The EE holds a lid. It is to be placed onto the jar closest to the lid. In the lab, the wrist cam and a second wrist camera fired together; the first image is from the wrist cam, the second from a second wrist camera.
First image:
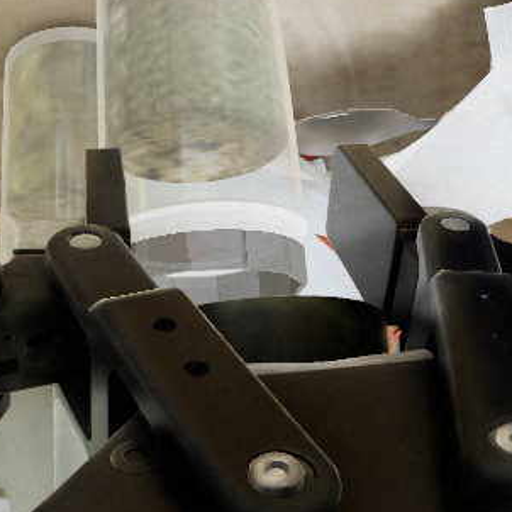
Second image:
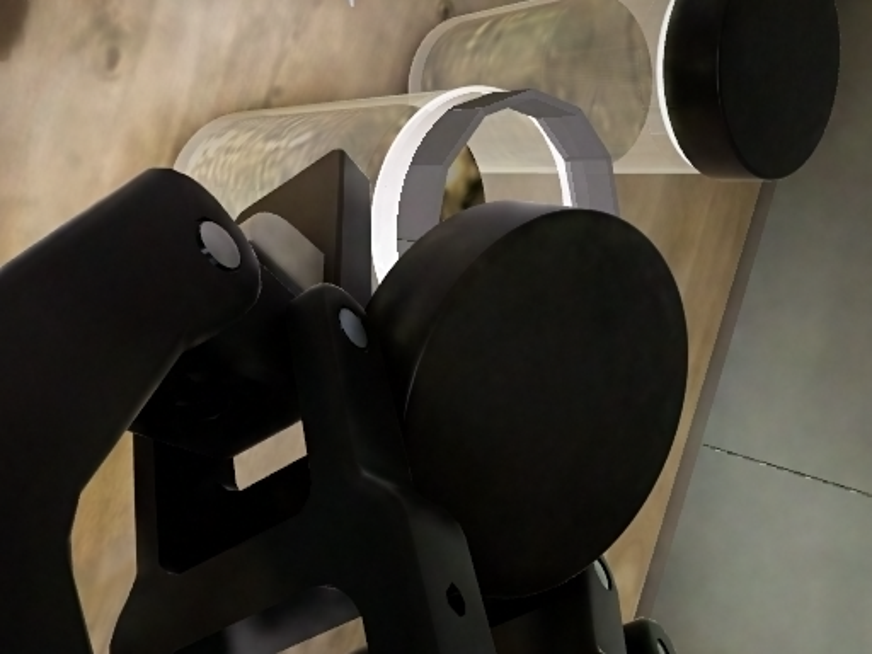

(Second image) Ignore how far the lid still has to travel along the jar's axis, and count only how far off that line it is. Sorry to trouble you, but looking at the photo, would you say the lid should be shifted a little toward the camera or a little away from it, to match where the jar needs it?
away
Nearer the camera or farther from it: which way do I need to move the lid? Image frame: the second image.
Farther from it.
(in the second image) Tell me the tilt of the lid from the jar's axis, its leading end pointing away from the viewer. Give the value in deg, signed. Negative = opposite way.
+1
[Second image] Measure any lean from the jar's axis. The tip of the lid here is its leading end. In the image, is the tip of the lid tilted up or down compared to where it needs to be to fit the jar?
up
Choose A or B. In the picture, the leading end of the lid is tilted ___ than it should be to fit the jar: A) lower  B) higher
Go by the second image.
B
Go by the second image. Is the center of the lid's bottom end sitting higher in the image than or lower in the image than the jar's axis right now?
lower
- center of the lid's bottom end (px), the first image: (247, 336)
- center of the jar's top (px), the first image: (206, 295)
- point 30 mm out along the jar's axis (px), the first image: (215, 431)
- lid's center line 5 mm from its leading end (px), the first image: (249, 363)
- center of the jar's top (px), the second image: (535, 230)
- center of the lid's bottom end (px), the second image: (496, 384)
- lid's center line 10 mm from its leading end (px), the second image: (547, 403)
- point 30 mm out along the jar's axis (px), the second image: (692, 242)
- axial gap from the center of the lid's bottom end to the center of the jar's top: 15 mm
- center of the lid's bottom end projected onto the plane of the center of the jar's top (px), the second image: (428, 363)
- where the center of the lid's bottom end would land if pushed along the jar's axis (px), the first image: (240, 256)
